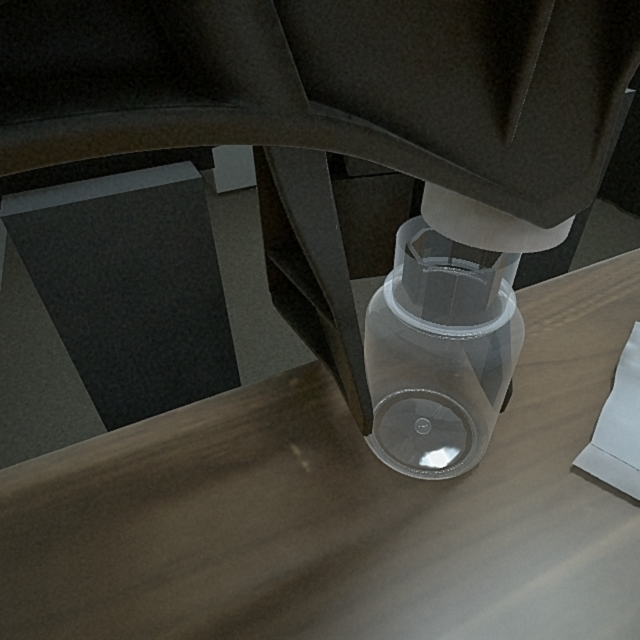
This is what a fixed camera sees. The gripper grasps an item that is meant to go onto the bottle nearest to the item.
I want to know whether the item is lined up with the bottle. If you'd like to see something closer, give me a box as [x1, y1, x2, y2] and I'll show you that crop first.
[350, 130, 590, 370]
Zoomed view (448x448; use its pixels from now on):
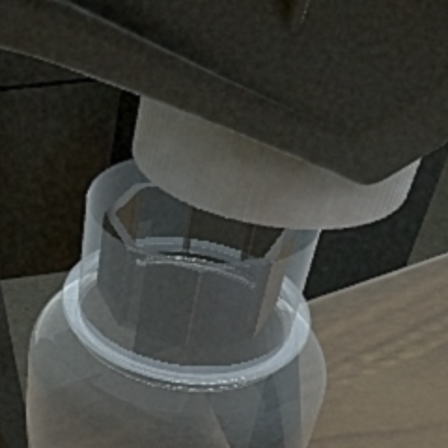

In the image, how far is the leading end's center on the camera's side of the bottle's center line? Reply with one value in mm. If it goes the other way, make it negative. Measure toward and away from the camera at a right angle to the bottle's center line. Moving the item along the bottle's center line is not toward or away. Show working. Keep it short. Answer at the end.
Leading end at (265, 164), bottle at (198, 220)
Gap along the axis ≈ 6.4 mm
Pushed straight on, it lands at (255, 204)
Its miss has a component of 24.5 px away from the camera
Scale that way ≈ 3.47 px/mm
Offset = 24.5 / 3.47 = 7.1 mm
Final answer: -7.1

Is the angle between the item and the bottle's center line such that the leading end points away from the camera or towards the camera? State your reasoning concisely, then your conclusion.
If it were straight, the item would be seen about 64° from end-on
It's seen about 67° from end-on
Its upper end leans 67 - 64 = 3° away from the camera, so its leading end points towards the camera
Final answer: towards

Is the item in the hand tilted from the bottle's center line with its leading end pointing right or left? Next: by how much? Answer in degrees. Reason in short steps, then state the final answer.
Leading end at (265, 164)
10 mm back along its center line: (284, 95)
If it were straight, that would be at (281, 95)
The difference has a component of 2.8 px right
At about 7.91 px/mm, that's 2.8 / 7.91 = 0.4 mm
Its upper end leans asin(0.4 / 10) = 2° that way, so its leading end points left
Final answer: 2° left
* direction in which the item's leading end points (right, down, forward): [-0.03, 0.79, 0.61]
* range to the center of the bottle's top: 13.0 cm
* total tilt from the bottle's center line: 3°
